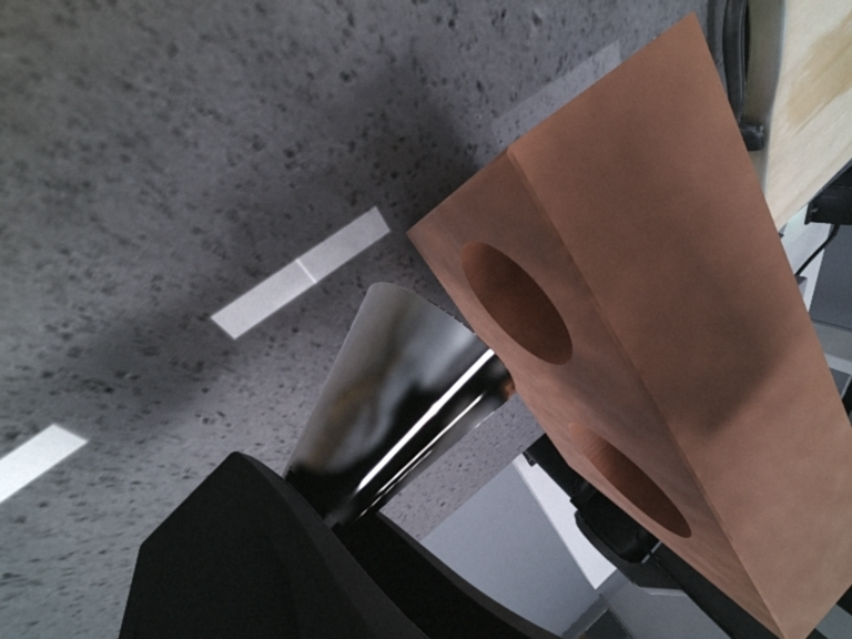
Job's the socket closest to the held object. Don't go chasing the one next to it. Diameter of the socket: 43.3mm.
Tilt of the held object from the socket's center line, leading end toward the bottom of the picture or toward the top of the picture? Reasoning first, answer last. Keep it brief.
Leading end at (437, 343)
30 mm back along its center line: (354, 453)
If it were straight, that would be at (335, 425)
The difference has a component of 33.0 px toward the bottom of the picture
At about 4.61 px/mm, that's 33.0 / 4.61 = 7.2 mm
Its back end leans asin(7.2 / 30) = 14° that way, so its leading end points toward the top of the picture
So: up

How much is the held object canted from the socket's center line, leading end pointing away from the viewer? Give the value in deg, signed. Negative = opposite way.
10

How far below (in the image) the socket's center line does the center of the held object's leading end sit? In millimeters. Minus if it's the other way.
-4.1

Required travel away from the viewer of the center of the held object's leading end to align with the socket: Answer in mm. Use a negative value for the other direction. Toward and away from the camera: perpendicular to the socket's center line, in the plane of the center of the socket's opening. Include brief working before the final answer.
Leading end at (437, 343), socket at (510, 305)
Gap along the axis ≈ 24.4 mm
Pushed straight in, it lands at (513, 282)
Its miss has a component of 17.5 px toward the viewer
Scale that way ≈ 1.42 px/mm
Offset = 17.5 / 1.42 = 12.3 mm
So: 12.3
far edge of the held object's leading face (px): (426, 358)
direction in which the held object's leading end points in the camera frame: [0.59, -0.74, 0.31]
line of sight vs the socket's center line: 70 deg
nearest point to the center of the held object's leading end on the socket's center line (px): (443, 359)
